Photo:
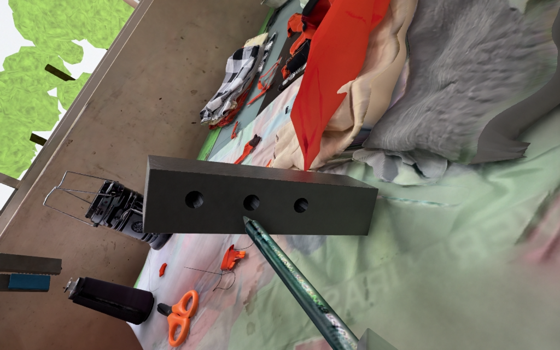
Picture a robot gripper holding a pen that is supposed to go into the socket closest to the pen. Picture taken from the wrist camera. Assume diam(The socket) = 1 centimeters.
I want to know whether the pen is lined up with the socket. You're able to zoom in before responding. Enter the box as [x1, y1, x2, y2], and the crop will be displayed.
[190, 170, 290, 270]
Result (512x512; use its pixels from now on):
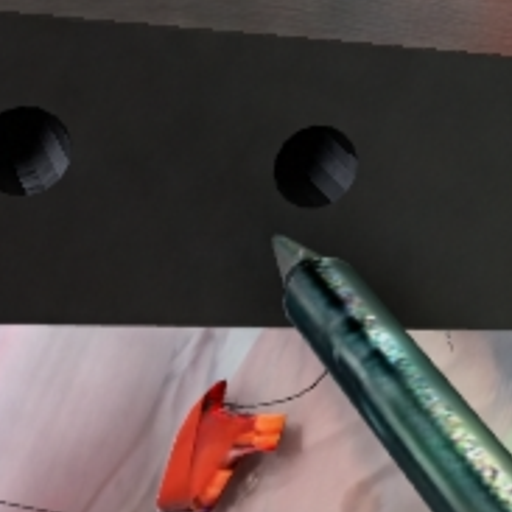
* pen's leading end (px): (274,234)
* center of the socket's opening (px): (315,167)
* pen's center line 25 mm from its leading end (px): (357,339)
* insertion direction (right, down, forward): [-0.38, -0.24, 0.89]
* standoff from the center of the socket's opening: 0.0001 m
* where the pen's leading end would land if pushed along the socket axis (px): (273,234)

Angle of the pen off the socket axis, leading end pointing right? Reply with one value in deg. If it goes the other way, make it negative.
-4

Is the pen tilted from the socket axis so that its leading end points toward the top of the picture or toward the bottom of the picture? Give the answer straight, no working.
up

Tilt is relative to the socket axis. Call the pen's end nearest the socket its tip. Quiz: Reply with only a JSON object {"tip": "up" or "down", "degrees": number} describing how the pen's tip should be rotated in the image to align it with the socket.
{"tip": "down", "degrees": 6}

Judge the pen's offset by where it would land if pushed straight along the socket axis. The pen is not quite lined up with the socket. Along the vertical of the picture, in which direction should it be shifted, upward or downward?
Upward
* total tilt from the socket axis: 7°
